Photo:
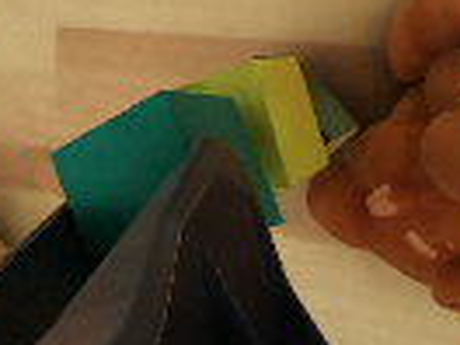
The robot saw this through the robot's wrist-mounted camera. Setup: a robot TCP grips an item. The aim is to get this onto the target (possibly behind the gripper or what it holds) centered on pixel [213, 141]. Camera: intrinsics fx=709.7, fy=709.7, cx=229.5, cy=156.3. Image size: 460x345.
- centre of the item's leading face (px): (204, 184)
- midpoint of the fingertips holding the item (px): (150, 177)
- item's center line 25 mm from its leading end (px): (141, 193)
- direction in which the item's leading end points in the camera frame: [0.44, -0.03, 0.90]
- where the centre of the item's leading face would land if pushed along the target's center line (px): (212, 181)
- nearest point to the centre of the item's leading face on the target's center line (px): (205, 144)
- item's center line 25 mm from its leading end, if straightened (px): (145, 210)
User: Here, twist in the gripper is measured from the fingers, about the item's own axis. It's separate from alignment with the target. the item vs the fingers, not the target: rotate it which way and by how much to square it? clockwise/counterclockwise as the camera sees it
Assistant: clockwise, 3°
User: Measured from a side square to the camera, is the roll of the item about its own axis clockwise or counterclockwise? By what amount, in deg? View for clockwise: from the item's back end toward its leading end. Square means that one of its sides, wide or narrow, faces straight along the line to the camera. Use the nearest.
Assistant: counterclockwise, 16°
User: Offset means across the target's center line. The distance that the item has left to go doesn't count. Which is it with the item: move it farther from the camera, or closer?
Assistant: Move it closer to the camera, 4 mm.
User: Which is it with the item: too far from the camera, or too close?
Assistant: Too far from the camera, 4 mm.
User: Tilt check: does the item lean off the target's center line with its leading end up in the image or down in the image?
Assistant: down
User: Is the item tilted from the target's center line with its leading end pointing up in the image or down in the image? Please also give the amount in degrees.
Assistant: down, 7°
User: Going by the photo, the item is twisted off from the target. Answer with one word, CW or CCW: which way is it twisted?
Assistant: CCW
